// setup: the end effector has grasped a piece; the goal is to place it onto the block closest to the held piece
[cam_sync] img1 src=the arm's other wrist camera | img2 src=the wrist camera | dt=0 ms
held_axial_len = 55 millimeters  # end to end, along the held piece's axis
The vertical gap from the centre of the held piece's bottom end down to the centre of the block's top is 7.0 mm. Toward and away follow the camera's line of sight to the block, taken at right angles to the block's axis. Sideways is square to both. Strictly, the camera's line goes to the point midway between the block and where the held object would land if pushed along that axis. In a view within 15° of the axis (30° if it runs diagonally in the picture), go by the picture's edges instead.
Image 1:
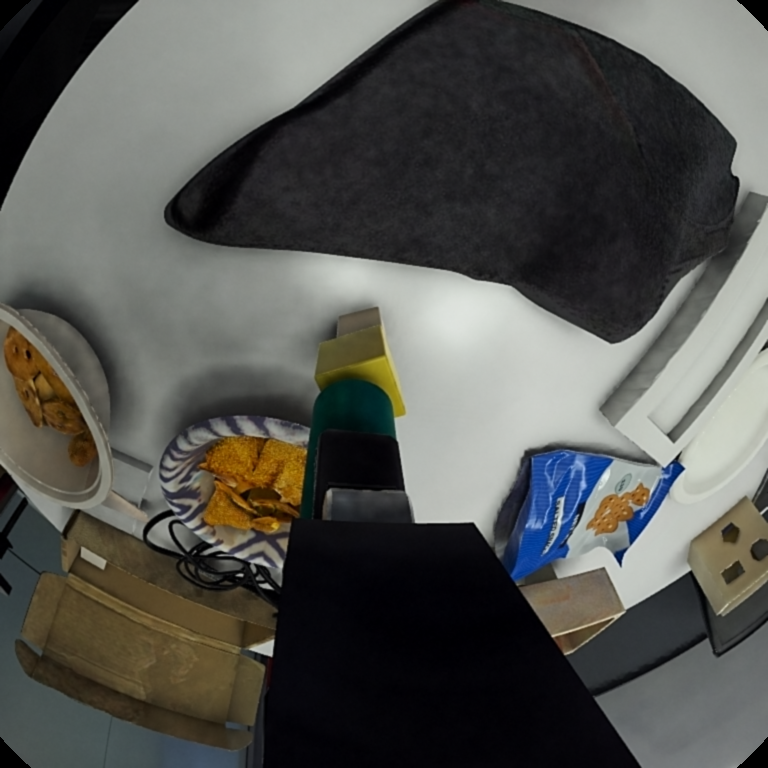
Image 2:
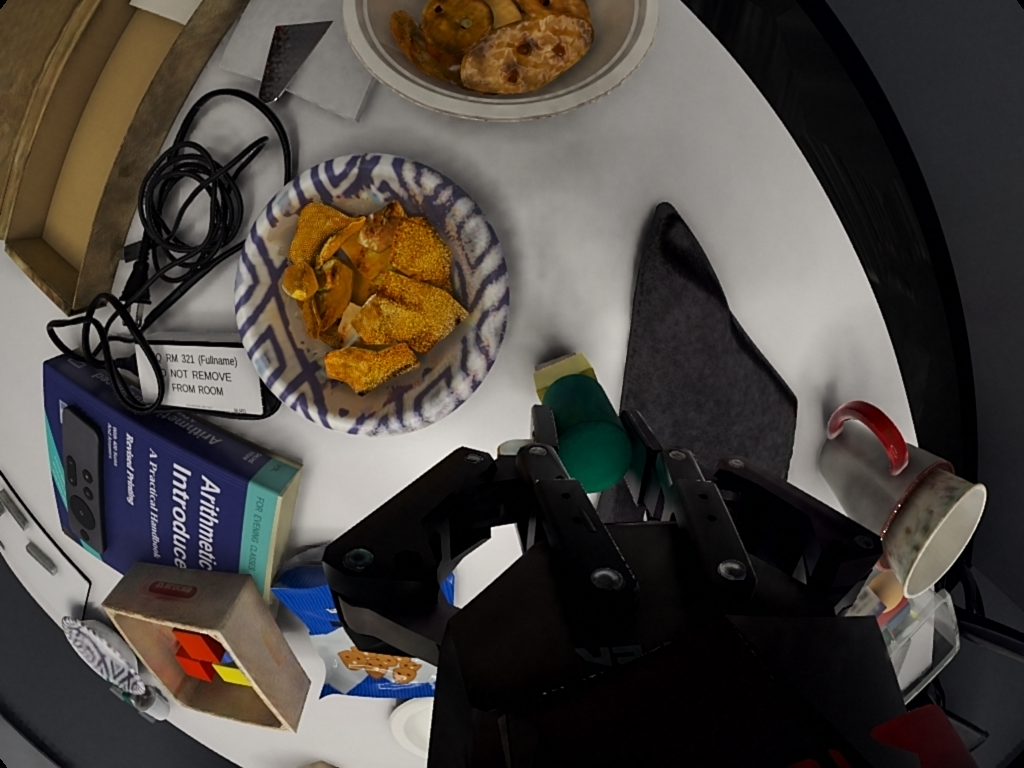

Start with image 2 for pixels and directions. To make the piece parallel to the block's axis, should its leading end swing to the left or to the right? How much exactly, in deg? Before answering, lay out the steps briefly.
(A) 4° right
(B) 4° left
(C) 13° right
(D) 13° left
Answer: Leading end at (574, 404)
50 mm back along its center line: (590, 454)
If it were straight, that would be at (599, 452)
The difference has a component of 9.0 px to the left
At about 2.74 px/mm, that's 9.0 / 2.74 = 3.3 mm
Its back end leans asin(3.3 / 50) = 4° that way, so its leading end points to the right
Answer: B
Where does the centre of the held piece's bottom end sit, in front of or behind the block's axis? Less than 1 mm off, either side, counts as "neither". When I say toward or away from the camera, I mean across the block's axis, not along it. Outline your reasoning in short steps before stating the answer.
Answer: Image 2: leading end at (574, 404), block at (574, 405)
Image 1: leading end at (353, 411), block at (361, 397)
Let g be the gap along the axis, d the offset away from image 2's camera, and s the offset to the right in image 2
s ≈ 0.0 mm
In image 2 it looks -0.5 mm out along the axis: 0.4 g + 0.92 d = -0.5
In image 1 it looks 5.1 mm out along the axis: 0.56 g - 0.32 d - 0.76 s = 5.1
Solving: g = 7.0 mm, d = -3.6 mm
Answer: in front
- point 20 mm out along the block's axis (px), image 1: (362, 429)
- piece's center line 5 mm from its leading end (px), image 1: (353, 419)
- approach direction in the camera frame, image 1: [-0.07, -0.53, 0.84]
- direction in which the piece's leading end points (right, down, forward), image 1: [-0.08, -0.59, 0.81]
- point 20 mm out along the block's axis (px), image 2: (583, 420)
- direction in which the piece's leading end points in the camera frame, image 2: [0.01, -0.33, 0.94]
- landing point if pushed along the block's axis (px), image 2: (571, 398)
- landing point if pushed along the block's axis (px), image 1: (353, 400)
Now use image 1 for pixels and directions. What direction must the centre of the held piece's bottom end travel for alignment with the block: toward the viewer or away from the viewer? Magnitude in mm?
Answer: 1.5 mm toward
